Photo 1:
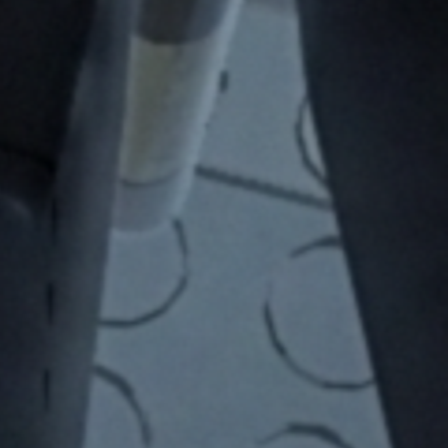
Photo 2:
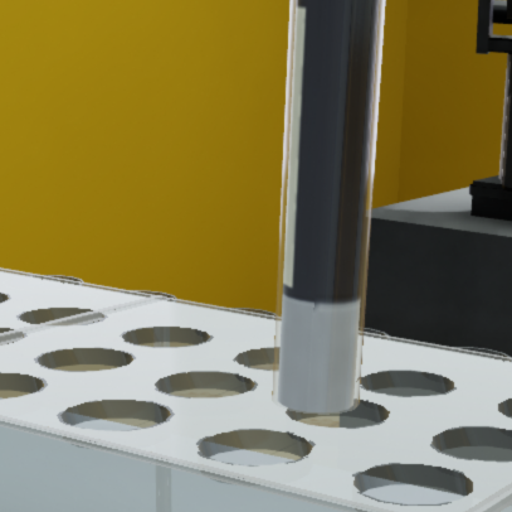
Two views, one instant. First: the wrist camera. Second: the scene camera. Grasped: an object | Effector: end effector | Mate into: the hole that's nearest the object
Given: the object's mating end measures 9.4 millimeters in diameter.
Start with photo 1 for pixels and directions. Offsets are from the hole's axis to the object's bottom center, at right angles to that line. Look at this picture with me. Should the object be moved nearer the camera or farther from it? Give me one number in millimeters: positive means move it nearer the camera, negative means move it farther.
+5 mm
